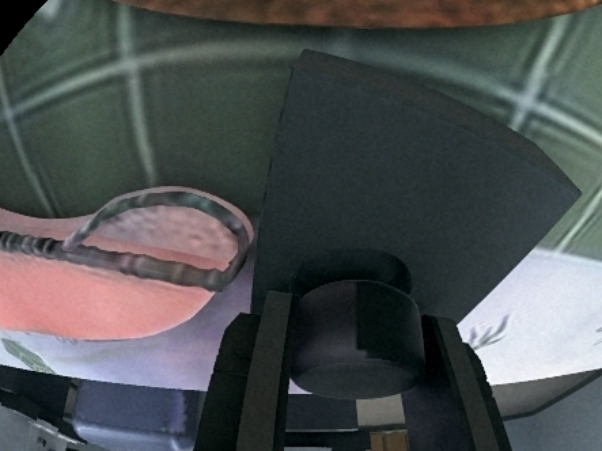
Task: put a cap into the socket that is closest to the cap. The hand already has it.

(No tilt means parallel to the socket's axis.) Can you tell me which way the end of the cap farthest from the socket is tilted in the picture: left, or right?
Left
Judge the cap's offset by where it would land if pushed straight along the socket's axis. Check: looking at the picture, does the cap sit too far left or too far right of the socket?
Too far right
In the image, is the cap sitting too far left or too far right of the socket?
Right
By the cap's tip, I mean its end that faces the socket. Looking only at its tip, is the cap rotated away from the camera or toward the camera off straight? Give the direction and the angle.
Toward the camera, 2°
